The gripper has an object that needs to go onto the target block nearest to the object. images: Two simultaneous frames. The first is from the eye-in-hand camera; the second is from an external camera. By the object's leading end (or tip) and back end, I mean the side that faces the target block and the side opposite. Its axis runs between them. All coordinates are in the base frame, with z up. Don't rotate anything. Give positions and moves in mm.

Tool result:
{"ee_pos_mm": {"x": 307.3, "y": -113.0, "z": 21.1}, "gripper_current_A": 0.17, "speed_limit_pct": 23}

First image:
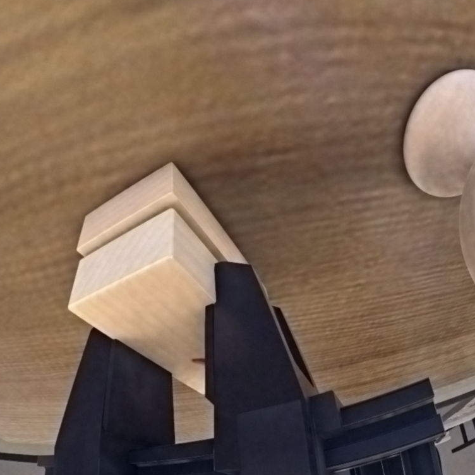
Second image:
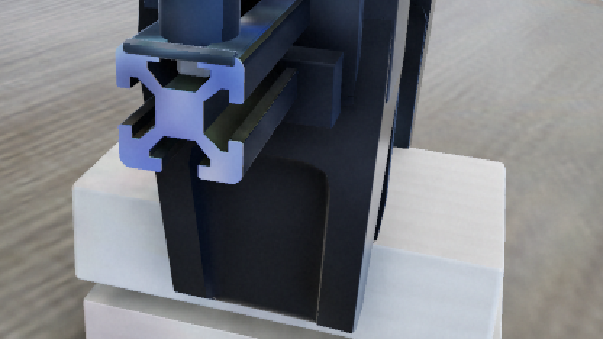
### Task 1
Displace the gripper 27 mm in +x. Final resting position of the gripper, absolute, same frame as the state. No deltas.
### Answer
{"x": 334.3, "y": -113.0, "z": 21.1}
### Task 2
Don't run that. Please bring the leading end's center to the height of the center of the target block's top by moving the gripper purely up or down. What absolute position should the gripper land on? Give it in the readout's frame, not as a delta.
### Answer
{"x": 307.3, "y": -113.0, "z": 19.2}
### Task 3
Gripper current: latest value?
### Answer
0.17 A
